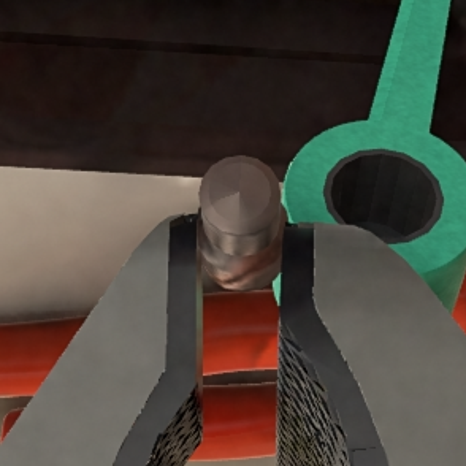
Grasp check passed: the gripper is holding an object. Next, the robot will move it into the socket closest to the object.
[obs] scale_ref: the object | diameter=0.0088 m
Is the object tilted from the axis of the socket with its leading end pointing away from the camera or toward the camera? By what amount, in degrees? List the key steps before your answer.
If it were straight, the object would be seen about 36° from end-on
It's seen about 14° from end-on
Its tail end leans 36 - 14 = 22° toward the camera, so its leading end points away from the camera
Final answer: away, 22 deg
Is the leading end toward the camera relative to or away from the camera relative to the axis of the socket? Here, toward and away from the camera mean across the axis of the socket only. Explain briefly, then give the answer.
Leading end at (243, 250), socket at (383, 195)
Gap along the axis ≈ 1.5 mm
Pushed straight in, it lands at (242, 259)
Its miss has a component of 85.5 px toward the camera
Scale that way ≈ 7.8 px/mm
Offset = 85.5 / 7.8 = 11.0 mm
Final answer: toward
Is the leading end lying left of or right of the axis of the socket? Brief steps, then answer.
Leading end at (243, 250), socket at (383, 195)
Gap along the axis ≈ 1.5 mm
Pushed straight in, it lands at (242, 259)
Its miss has a component of 128.4 px left
Scale that way ≈ 9.76 px/mm
Offset = 128.4 / 9.76 = 13.2 mm
Final answer: left
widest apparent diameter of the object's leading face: 90 px
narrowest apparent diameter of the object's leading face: 85 px
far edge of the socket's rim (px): (388, 154)
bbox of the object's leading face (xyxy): [198, 207, 288, 294]
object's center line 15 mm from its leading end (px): (240, 209)
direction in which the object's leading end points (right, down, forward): [0.03, 0.25, 0.97]
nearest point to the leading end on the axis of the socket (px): (385, 186)
